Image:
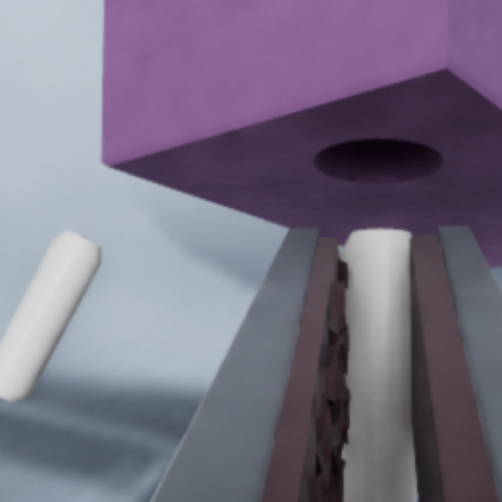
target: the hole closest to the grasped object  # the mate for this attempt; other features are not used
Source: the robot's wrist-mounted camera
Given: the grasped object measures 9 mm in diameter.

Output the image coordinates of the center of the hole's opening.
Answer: [378, 162]
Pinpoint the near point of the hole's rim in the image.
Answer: [378, 138]
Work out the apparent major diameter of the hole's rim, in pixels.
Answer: 132 px
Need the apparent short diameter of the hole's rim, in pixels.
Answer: 45 px
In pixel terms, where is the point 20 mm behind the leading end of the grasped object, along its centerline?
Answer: [380, 406]
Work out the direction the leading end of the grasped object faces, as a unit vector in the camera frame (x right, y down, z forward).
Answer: [0.00, -1.00, -0.05]
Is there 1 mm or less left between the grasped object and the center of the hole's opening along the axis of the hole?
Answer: no
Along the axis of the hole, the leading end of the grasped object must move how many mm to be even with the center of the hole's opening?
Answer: 7.6 mm
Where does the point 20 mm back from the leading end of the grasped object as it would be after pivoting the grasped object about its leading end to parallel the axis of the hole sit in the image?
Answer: [381, 406]
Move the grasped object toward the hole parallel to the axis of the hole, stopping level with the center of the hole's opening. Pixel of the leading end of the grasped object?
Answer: [380, 162]
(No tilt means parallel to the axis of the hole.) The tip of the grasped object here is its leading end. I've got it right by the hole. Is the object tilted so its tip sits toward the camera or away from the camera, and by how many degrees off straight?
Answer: Tip toward the camera, 7°
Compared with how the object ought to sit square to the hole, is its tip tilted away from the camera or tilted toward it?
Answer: Toward it
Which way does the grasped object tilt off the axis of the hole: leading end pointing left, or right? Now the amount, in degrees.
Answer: 0 deg
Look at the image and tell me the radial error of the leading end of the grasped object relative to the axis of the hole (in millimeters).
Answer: 0.2 mm
